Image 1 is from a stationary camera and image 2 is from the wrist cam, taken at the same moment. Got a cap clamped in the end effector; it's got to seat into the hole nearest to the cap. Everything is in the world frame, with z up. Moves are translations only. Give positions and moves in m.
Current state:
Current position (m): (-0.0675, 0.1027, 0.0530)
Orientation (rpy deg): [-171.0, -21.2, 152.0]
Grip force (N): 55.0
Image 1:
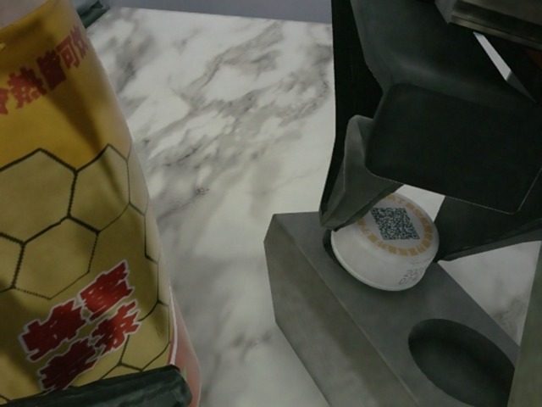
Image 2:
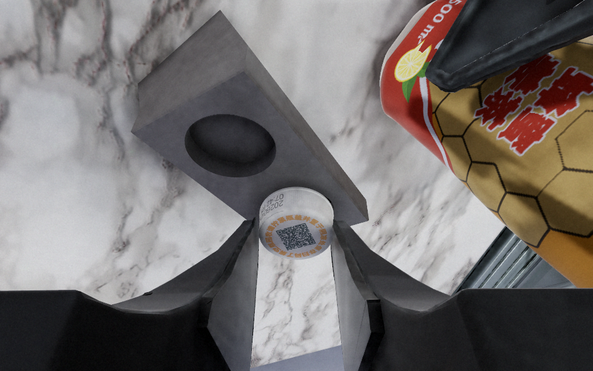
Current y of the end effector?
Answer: 0.1027
